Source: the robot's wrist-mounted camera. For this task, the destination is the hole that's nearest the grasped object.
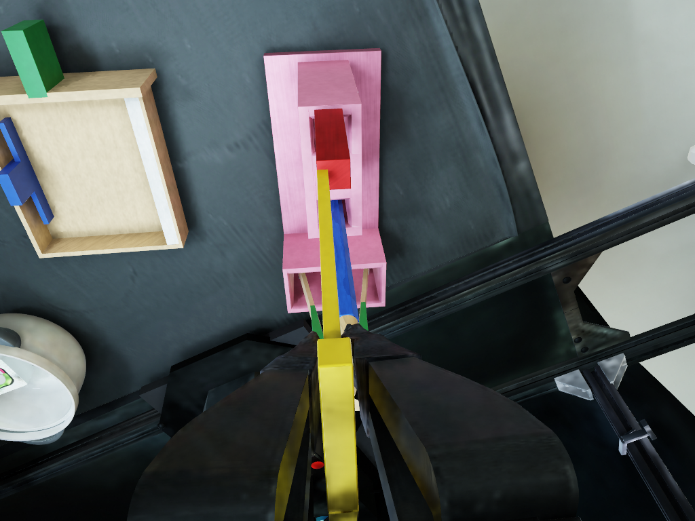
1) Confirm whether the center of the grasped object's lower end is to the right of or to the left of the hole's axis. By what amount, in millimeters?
Left, 0.2 mm

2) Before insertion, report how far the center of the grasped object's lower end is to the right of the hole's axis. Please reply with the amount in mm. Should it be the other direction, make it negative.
-0.2
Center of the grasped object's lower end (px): (328, 122)
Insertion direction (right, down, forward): [-0.08, -0.59, 0.80]
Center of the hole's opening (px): (331, 135)

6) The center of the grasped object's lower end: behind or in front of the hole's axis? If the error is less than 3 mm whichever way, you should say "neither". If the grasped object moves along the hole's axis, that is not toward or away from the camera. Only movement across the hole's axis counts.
In front

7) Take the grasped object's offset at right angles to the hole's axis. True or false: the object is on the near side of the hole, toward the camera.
True
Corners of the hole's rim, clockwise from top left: (309, 117), (350, 115), (351, 153), (312, 155)
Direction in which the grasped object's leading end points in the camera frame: [-0.07, -0.61, 0.79]

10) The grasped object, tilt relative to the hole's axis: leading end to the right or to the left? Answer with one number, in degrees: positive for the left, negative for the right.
-1
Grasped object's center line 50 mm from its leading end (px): (332, 164)

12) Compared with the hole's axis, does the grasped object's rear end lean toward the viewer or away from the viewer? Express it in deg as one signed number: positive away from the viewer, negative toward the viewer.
1

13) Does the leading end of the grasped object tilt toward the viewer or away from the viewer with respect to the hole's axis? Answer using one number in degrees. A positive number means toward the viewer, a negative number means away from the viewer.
1
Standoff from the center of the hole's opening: 1.0 mm
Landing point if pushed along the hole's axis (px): (328, 121)
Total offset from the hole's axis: 8.1 mm
